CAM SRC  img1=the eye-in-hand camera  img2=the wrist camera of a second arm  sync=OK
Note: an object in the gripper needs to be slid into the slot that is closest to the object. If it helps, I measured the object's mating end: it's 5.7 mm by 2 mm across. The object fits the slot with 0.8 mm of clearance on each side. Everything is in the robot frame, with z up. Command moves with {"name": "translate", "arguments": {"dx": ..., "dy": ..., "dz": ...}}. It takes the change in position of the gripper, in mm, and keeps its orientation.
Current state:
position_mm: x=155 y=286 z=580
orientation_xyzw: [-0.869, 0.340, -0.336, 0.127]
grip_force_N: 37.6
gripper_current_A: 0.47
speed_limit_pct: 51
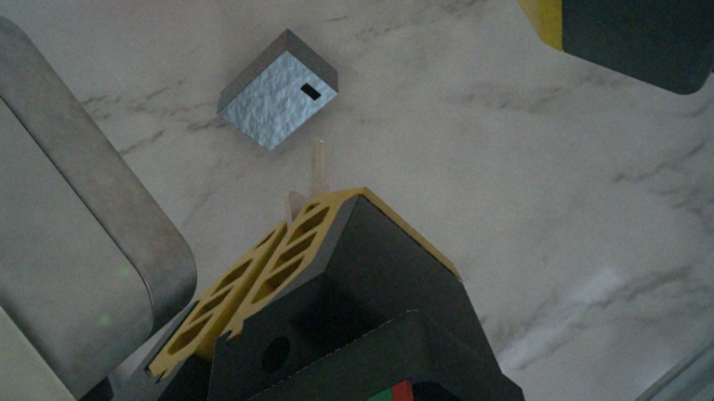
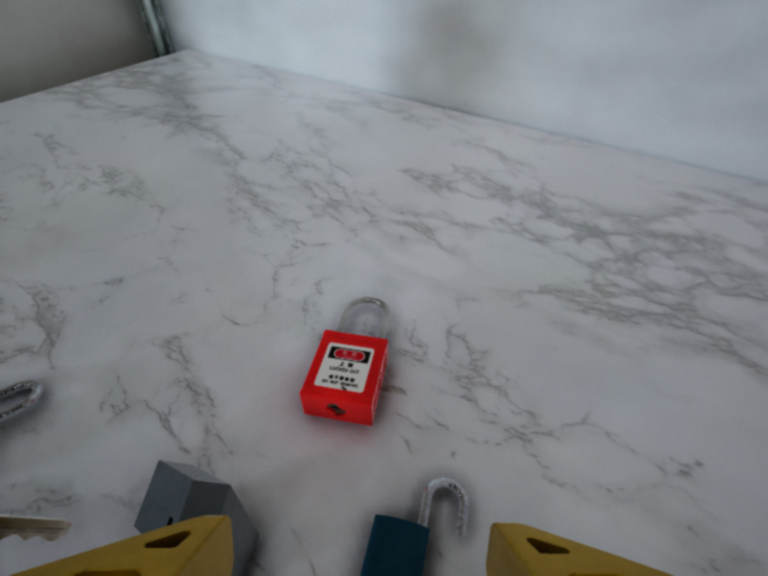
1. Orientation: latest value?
[-0.869, 0.340, -0.336, 0.127]
